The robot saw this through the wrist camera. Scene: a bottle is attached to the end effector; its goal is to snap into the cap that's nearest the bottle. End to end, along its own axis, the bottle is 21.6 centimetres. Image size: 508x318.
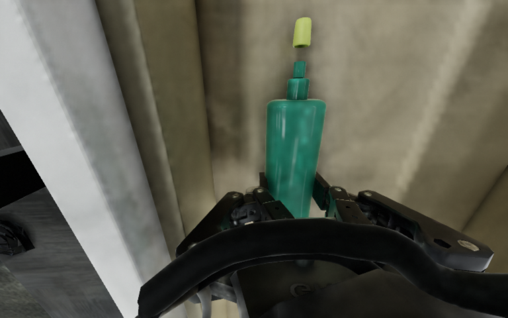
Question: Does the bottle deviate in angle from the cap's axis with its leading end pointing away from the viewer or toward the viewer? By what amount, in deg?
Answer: 1.3° away
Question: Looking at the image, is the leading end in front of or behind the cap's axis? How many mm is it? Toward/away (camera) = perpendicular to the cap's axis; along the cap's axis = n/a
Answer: Hard to tell from this view: somewhere between 7 mm in front and 7 mm behind. I'd look again from closer, or from another side.
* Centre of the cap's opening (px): (301, 46)
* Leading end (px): (300, 62)
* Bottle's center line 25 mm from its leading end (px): (296, 99)
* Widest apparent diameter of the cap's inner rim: 14 px
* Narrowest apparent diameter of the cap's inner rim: 3 px
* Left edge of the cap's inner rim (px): (294, 46)
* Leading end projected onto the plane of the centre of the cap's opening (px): (301, 45)
